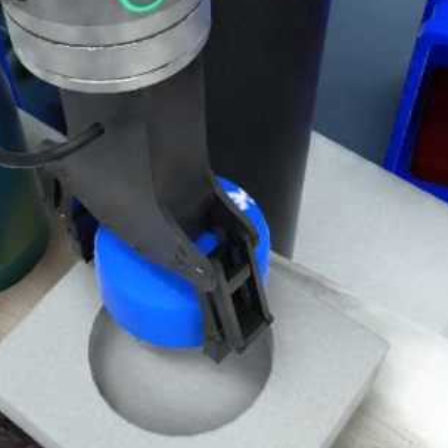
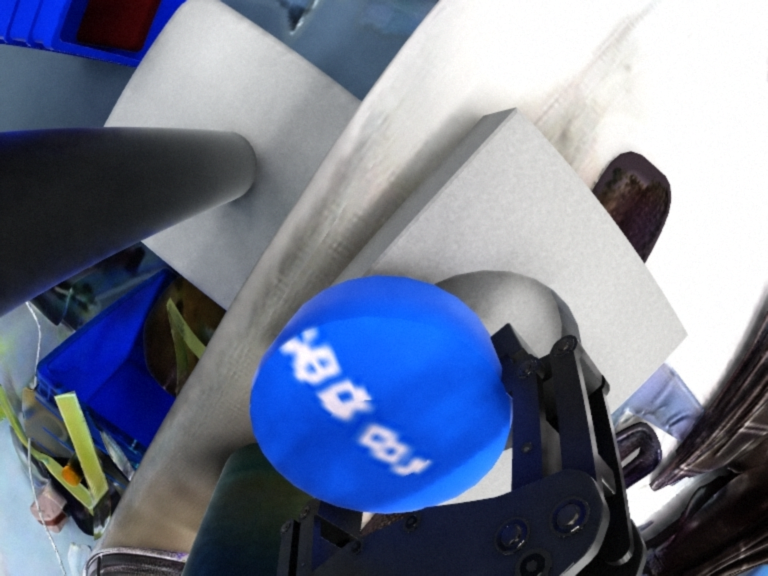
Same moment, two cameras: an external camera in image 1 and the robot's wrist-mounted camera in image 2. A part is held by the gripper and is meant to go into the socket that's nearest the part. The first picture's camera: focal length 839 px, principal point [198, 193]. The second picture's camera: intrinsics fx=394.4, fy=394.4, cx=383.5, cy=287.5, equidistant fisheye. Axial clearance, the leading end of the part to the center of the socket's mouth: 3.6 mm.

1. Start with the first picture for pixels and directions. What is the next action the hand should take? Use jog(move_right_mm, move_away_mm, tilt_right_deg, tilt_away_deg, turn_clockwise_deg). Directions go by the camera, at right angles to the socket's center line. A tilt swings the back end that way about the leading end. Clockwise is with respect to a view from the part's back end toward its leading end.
jog(-2.9, -32.2, 0, -4, 0)
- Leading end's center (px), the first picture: [182, 273]
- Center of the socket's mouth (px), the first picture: [180, 345]
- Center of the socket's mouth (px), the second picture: [479, 379]
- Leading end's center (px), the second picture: [385, 382]
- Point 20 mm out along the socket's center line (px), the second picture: [493, 415]
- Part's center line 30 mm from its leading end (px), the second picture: [378, 445]
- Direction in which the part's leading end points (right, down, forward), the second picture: [0.06, -0.35, 0.93]
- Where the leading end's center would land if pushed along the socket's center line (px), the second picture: [384, 376]
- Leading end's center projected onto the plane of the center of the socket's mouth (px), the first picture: [182, 277]
